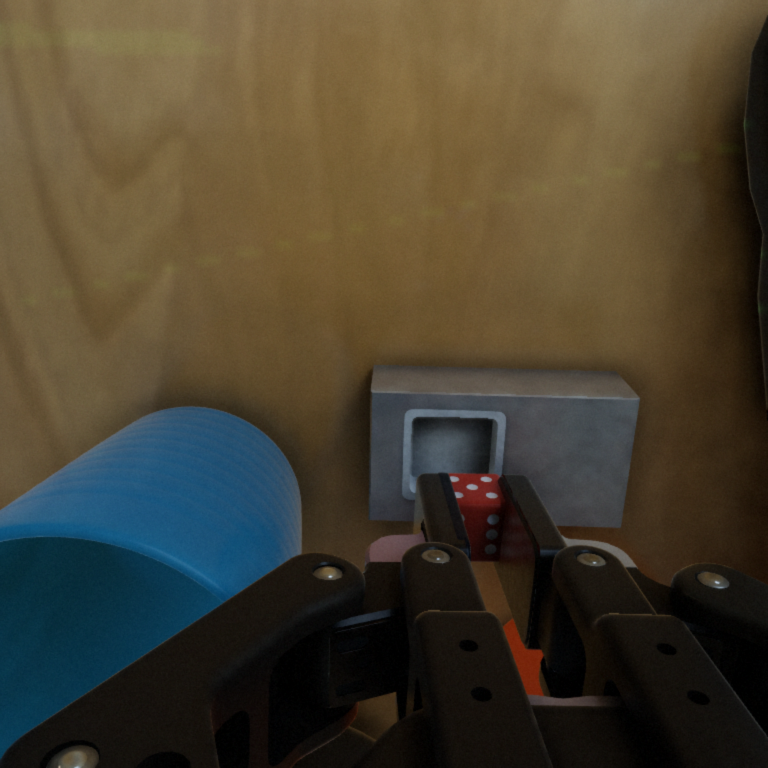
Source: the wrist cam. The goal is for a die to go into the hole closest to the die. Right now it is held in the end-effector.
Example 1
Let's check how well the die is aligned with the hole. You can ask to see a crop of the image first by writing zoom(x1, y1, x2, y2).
zoom(370, 390, 560, 580)
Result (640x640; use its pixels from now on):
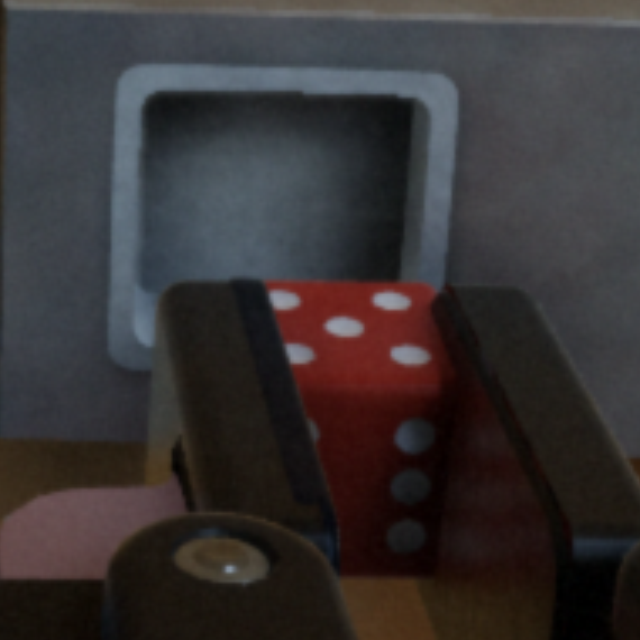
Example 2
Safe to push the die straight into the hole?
Not yet. Swing the die's back end 2.7° to the left, pivoting on its leading end. Move the die 7 mm nearer to the camera. Then guide it straight in.
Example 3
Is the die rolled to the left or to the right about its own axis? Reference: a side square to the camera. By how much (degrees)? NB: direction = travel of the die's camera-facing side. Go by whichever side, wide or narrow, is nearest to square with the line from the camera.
Right, 17.0°
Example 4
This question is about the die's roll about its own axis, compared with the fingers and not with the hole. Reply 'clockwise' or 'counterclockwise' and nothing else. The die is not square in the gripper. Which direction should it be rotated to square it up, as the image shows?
clockwise
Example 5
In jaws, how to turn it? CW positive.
+1.8°
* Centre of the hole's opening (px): (279, 224)
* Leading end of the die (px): (321, 370)
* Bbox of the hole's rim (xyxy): [132, 87, 433, 356]
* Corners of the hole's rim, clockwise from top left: (141, 87), (433, 96), (412, 356), (132, 347)
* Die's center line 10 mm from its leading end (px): (341, 443)
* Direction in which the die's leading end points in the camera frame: [-0.03, -0.34, 0.94]
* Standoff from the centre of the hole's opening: 10 mm
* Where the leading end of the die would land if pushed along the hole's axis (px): (310, 306)
